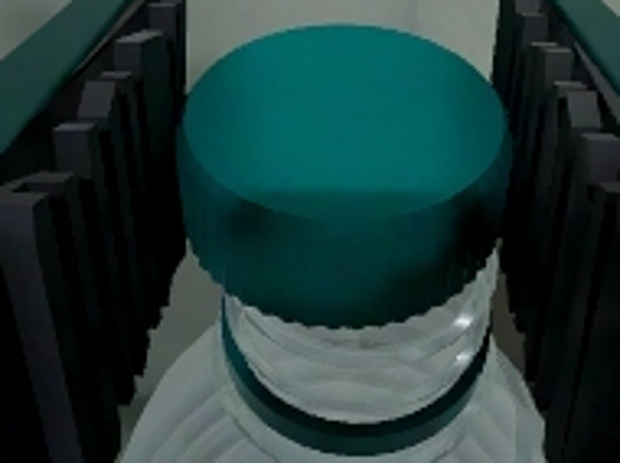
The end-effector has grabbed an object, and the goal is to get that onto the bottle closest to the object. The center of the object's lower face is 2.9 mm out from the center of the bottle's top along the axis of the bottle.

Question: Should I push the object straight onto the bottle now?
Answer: Not yet. Tilt the object's back end 2.6° nearer to the camera, pivoting on its leading end. Move the object 2.1 mm to the right and 2.8 mm nearer to the camera. Then slide it straight on.

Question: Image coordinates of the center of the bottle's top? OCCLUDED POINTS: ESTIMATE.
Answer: [361, 240]

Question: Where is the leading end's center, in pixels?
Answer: [342, 200]

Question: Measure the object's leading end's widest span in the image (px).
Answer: 317

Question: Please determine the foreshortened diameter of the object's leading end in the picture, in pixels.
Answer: 224

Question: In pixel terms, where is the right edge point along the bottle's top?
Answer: [500, 248]

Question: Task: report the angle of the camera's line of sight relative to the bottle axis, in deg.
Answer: 40.2

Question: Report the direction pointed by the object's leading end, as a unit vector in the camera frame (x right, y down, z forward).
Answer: [-0.02, 0.78, 0.62]

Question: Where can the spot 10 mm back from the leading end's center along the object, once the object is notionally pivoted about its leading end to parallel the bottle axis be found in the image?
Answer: [345, 126]

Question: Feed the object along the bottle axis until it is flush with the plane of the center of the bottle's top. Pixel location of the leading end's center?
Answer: [341, 219]
